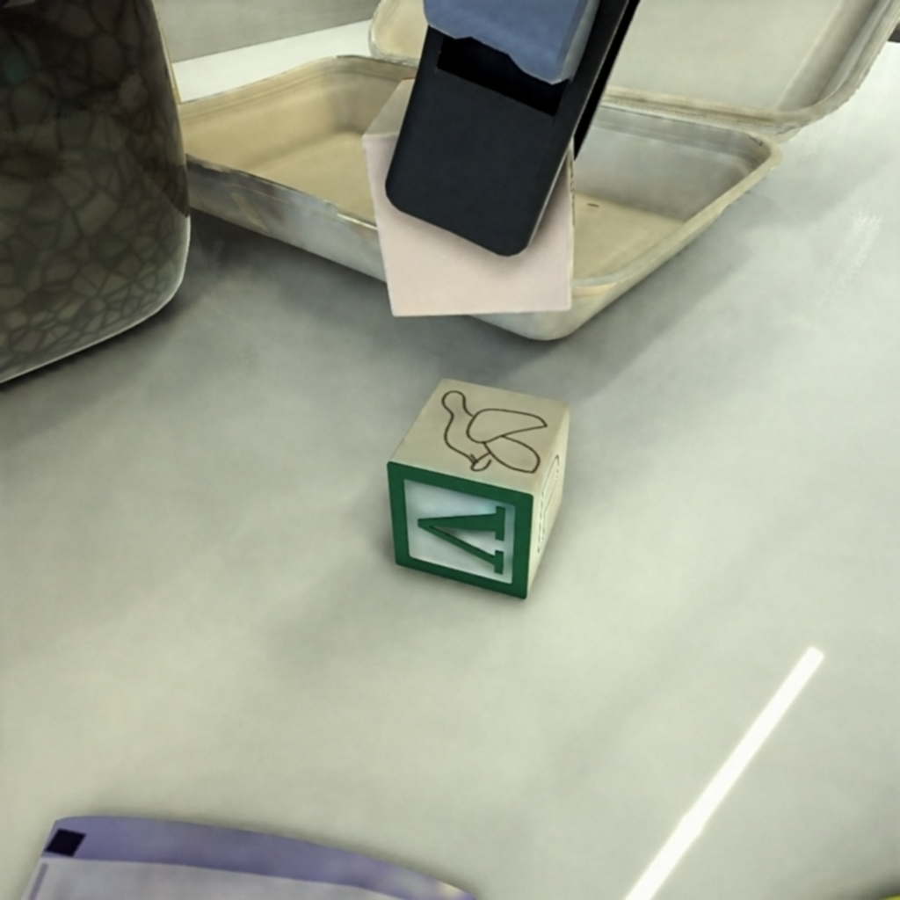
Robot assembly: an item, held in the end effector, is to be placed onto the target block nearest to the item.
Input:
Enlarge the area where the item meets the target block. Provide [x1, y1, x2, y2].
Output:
[260, 140, 670, 550]
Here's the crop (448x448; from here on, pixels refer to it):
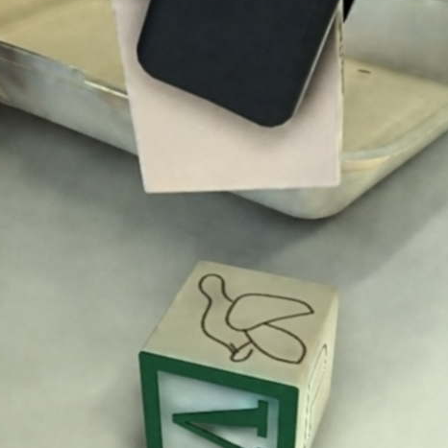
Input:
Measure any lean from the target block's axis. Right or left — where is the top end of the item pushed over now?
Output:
It is pushed over to the left.
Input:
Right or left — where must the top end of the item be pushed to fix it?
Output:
It must be pushed to the right.
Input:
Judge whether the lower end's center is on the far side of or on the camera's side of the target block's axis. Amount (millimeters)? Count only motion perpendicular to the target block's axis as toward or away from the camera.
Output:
0.0 mm
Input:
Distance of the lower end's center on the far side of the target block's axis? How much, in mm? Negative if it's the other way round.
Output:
0.0
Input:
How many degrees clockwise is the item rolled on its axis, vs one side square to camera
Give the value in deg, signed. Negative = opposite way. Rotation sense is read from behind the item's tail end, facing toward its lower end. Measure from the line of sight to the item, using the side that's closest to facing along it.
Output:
+8.1
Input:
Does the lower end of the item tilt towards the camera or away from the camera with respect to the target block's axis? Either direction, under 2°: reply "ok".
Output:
ok
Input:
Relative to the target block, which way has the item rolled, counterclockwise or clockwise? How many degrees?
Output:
counterclockwise, 12.2°
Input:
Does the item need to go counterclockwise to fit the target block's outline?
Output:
No
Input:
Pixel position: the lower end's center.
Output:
(250, 144)
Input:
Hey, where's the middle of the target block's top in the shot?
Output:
(243, 317)
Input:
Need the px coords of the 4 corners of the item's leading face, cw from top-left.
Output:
(178, 108), (344, 99), (340, 188), (144, 195)
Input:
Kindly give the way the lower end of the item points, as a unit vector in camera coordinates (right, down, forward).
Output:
[0.12, 0.78, 0.62]
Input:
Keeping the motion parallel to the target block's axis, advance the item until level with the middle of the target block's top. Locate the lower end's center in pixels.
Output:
(248, 317)
